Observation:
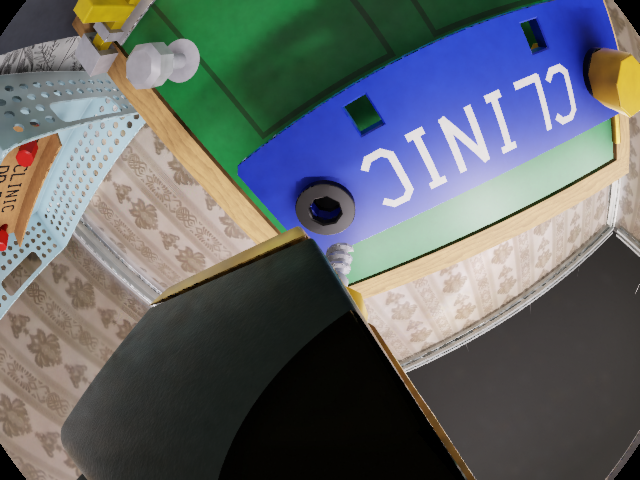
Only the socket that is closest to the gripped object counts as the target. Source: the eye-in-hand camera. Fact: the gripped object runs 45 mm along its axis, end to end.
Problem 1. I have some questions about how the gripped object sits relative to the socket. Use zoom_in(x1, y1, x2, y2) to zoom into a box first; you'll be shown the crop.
zoom_in(260, 150, 390, 280)
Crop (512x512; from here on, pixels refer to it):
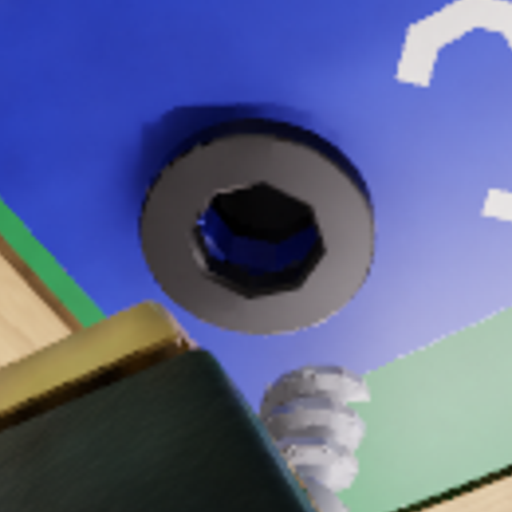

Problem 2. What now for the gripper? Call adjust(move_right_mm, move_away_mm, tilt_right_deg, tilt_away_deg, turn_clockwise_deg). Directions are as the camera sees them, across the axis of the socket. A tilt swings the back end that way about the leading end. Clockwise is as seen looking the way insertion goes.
adjust(-7.6, -9.8, 6, 0, 0)
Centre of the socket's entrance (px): (256, 242)
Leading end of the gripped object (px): (318, 386)
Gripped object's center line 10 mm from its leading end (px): (302, 455)
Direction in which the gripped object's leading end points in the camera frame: [0.21, -0.61, 0.77]
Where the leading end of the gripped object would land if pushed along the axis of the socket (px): (322, 327)
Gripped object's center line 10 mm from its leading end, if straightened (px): (314, 457)
